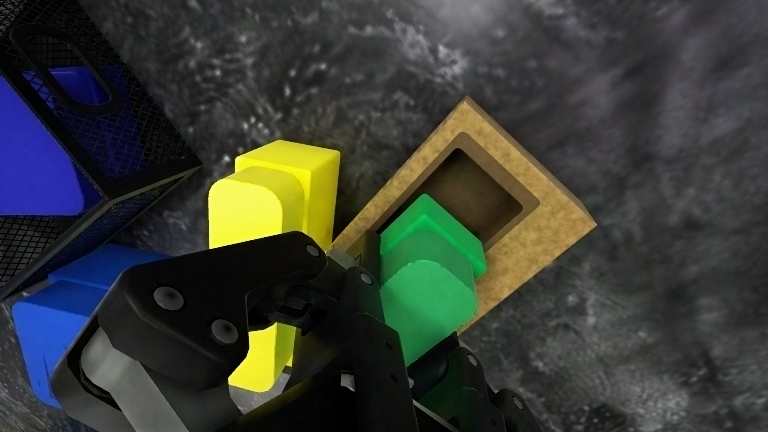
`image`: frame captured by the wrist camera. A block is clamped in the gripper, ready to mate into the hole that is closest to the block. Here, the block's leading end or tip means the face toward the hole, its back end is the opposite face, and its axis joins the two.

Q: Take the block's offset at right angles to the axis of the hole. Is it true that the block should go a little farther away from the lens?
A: No
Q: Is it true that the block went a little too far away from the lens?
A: Yes
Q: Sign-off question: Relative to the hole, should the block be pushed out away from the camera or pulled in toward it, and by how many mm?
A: In toward the camera, 17 mm
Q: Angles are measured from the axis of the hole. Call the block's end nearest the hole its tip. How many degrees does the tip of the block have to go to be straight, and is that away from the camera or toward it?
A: 4°, away from the camera
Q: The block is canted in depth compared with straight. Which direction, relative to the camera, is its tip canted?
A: Toward the camera
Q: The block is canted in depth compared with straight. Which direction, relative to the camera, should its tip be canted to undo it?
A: Away from the camera
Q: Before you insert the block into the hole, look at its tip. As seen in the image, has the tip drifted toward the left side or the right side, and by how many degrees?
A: The left side, 8 degrees
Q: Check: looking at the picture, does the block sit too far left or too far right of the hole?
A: Too far left
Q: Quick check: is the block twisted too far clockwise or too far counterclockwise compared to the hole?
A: clockwise
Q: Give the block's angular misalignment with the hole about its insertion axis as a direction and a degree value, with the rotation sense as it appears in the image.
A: clockwise 2 deg
